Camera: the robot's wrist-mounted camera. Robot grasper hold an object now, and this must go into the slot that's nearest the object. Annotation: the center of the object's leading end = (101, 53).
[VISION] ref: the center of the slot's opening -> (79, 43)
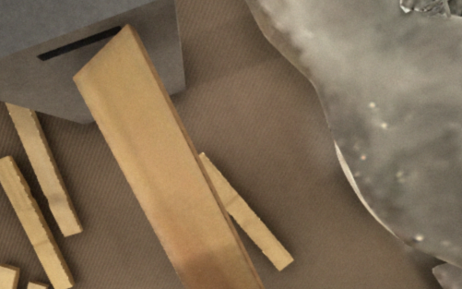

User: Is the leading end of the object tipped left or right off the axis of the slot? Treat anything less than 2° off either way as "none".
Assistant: Left
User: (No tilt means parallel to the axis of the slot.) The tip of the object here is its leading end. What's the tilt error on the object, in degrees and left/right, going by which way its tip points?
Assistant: 8° left
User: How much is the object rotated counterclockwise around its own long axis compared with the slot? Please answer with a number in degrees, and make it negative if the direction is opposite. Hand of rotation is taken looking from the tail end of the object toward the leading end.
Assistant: 23
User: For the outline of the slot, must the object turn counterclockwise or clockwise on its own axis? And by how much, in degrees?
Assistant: 23° clockwise
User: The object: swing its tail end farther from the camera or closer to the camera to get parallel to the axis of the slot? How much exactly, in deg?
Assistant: 6° farther
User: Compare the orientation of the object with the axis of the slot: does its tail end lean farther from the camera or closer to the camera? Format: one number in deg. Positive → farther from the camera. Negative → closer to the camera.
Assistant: -6
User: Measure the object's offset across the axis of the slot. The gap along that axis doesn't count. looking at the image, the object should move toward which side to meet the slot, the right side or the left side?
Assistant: the left side
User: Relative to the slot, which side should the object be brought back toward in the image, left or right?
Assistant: Left
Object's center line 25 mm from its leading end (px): (154, 155)
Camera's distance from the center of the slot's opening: 7.5 cm
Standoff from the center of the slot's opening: 3.1 mm
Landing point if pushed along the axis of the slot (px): (96, 39)
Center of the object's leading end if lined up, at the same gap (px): (85, 58)
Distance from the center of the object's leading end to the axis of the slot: 3.8 mm
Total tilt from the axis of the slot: 10°
